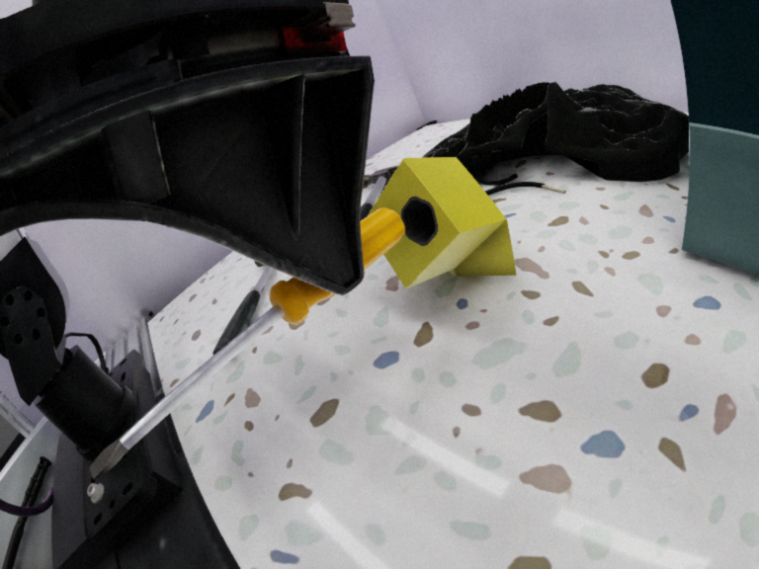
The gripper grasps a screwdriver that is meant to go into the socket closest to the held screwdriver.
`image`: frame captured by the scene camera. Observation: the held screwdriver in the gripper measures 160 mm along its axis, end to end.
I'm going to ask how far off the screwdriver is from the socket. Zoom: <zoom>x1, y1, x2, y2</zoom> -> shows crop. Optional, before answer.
<zoom>220, 130, 460, 370</zoom>
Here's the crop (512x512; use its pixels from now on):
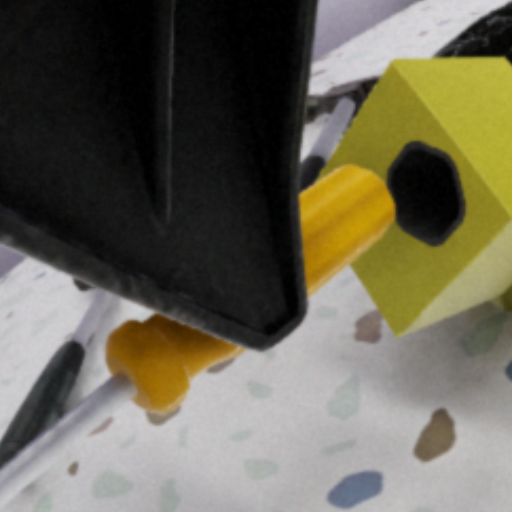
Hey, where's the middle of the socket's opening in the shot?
(424, 193)
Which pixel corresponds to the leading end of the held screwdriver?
(366, 197)
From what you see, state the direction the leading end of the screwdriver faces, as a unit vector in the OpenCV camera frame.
[0.61, -0.56, 0.55]
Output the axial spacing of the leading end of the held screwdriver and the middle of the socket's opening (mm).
17.7
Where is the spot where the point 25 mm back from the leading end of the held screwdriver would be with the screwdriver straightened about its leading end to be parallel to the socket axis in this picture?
(274, 218)
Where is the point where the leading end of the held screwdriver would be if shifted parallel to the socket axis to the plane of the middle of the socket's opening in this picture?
(421, 185)
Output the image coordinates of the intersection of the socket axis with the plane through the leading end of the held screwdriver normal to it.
(369, 206)
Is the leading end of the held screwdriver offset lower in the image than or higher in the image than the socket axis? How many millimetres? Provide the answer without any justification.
2.0 mm higher
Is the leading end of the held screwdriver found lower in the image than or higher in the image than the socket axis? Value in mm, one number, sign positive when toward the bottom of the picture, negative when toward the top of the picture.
-2.0
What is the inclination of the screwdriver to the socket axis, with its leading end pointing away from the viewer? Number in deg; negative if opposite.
3
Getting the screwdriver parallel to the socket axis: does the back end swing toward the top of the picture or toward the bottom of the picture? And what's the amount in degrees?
18 degrees up
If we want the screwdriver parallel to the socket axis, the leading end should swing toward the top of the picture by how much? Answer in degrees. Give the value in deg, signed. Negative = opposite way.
-18
